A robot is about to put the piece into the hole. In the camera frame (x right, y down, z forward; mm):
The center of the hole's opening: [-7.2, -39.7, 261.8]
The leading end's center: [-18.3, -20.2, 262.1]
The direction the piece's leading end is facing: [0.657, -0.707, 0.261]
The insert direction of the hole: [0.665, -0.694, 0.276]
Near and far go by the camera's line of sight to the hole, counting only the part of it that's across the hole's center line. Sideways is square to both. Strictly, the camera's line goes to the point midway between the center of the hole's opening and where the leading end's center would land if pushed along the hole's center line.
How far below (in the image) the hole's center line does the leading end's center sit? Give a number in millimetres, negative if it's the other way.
6.2

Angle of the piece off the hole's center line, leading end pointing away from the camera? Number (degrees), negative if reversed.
-1

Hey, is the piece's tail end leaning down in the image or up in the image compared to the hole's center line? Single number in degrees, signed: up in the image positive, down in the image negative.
-1

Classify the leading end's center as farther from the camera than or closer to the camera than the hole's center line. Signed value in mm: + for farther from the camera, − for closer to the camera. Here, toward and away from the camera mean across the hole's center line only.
5.6
